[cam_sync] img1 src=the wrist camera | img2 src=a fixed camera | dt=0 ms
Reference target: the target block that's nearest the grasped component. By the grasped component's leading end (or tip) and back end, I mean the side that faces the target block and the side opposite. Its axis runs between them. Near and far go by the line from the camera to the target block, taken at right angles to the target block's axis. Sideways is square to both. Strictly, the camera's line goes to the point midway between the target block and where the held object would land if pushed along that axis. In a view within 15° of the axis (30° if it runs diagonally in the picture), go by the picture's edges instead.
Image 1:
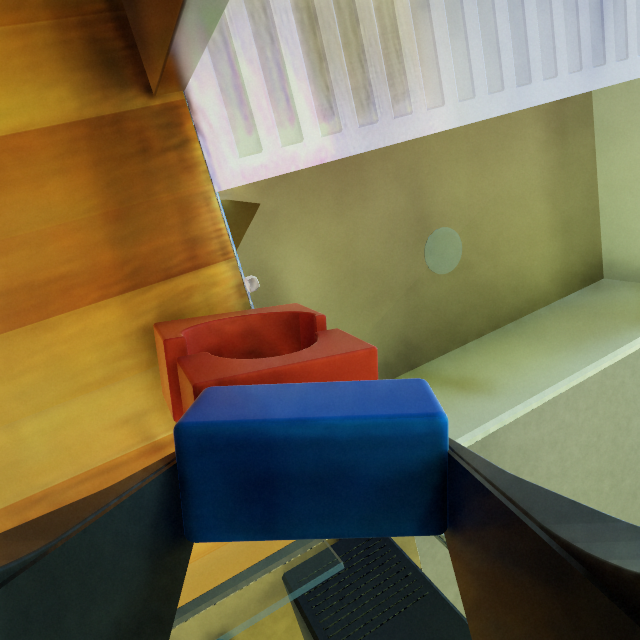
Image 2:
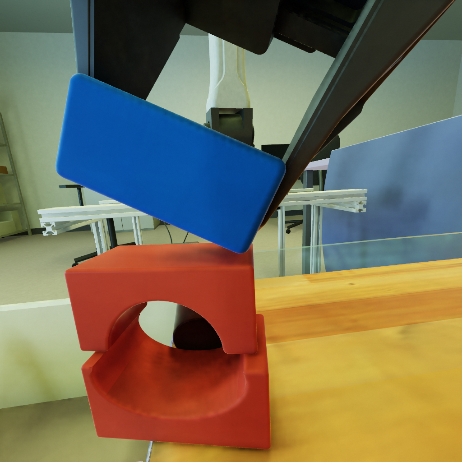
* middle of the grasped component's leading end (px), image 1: [317, 430]
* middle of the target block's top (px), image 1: [297, 409]
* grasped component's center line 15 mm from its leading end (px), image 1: [315, 455]
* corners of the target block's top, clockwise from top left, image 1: [192, 384], [379, 346], [382, 430], [204, 480]
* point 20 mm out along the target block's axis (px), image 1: [324, 435]
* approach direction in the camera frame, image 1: [-0.42, -0.19, 0.89]
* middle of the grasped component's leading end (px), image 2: [167, 208]
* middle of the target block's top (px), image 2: [171, 253]
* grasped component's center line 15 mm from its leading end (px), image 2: [180, 167]
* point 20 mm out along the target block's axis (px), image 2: [164, 198]
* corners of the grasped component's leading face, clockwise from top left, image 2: [51, 175], [115, 174], [248, 231], [243, 258]
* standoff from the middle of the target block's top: 16 mm
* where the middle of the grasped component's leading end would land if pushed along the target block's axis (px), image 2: [172, 253]
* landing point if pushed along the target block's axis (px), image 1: [294, 409]

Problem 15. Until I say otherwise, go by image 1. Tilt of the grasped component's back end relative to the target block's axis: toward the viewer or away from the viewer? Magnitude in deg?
19.1 degrees toward

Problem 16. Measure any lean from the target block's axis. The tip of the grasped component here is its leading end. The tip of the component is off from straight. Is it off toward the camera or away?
away

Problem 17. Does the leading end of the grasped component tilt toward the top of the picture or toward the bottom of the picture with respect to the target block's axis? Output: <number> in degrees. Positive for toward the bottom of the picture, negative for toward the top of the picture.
-18.1

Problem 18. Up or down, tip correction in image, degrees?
Down 18.1°

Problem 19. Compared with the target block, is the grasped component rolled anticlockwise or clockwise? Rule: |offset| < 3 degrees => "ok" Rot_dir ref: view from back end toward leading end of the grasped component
ok

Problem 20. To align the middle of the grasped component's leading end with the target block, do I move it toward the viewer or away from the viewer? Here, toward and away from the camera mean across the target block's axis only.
away

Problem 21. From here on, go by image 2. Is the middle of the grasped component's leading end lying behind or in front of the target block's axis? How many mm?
1 mm in front

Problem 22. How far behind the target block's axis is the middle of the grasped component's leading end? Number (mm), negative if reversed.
-1

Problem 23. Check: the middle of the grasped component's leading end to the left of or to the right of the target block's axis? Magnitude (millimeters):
1 mm right

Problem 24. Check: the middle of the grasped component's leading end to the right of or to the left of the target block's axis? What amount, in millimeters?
1 mm right
